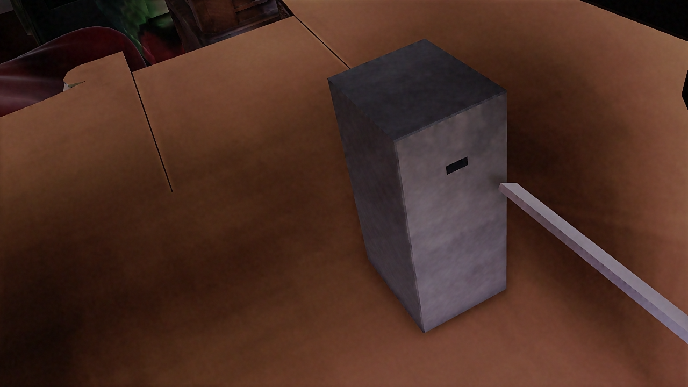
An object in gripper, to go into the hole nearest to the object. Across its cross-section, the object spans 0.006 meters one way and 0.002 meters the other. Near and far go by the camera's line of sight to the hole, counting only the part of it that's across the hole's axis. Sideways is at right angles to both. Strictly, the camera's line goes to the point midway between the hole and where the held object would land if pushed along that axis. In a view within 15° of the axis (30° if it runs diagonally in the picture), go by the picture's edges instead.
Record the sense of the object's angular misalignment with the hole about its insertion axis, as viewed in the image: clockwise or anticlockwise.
clockwise
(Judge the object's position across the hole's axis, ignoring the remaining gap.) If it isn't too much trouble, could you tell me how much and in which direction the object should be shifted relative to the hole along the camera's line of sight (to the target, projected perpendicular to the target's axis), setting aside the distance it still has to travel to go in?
3 mm toward the camera
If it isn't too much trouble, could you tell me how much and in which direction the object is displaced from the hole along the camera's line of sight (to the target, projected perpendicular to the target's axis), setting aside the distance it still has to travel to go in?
3 mm away from the camera
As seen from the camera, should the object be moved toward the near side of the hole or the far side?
near
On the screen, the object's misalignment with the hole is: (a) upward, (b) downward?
(a) upward
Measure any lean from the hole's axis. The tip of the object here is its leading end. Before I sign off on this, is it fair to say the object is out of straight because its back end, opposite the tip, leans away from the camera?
Yes
